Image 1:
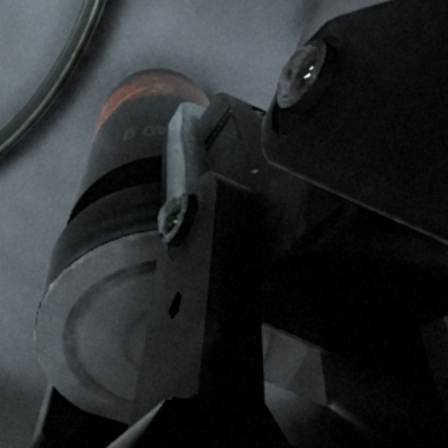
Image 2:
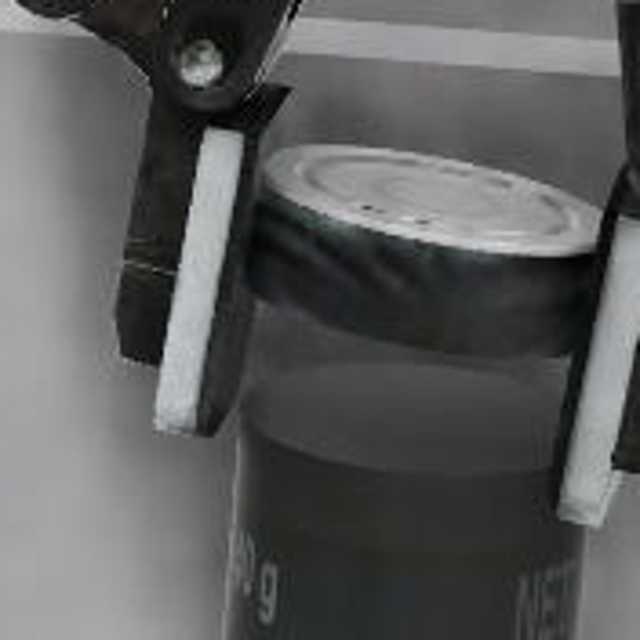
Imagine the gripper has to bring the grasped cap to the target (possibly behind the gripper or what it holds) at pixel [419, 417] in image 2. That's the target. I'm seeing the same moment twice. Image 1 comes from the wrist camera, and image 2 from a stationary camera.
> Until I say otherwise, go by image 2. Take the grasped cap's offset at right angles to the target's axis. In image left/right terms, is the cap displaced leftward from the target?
Yes
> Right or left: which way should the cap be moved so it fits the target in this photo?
right
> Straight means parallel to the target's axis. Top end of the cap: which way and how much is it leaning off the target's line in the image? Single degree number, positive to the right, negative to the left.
6°
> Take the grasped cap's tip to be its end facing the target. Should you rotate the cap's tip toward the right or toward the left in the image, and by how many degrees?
Toward the right, 6°
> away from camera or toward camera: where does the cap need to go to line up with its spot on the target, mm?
away from camera, 1.1 mm
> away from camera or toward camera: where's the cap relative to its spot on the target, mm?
toward camera, 1.1 mm
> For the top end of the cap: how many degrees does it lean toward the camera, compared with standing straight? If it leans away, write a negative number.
-4°
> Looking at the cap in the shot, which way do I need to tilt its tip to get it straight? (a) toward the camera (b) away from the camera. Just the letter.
b
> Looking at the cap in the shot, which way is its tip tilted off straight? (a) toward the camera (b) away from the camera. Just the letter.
a
